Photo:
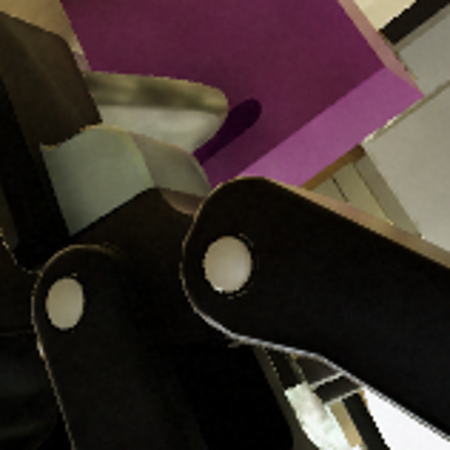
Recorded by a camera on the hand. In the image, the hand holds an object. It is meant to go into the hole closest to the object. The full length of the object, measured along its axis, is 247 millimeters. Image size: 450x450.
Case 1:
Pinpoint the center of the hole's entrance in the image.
(214, 138)

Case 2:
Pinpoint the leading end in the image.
(203, 135)

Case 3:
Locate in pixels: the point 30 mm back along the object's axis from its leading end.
(128, 118)

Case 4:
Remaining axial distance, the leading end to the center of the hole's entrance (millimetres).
1.4 mm

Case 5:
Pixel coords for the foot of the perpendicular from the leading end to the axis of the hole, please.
(211, 137)

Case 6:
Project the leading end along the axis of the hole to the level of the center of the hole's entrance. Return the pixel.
(206, 136)

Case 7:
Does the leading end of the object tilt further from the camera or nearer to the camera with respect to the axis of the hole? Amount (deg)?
further, 3.3°

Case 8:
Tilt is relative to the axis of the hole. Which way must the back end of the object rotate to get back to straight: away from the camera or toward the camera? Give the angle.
Away from the camera, 3.3°

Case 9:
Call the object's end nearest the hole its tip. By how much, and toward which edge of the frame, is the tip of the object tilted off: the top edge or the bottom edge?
3.2° toward the top edge

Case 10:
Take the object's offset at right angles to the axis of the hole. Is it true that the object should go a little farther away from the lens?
No
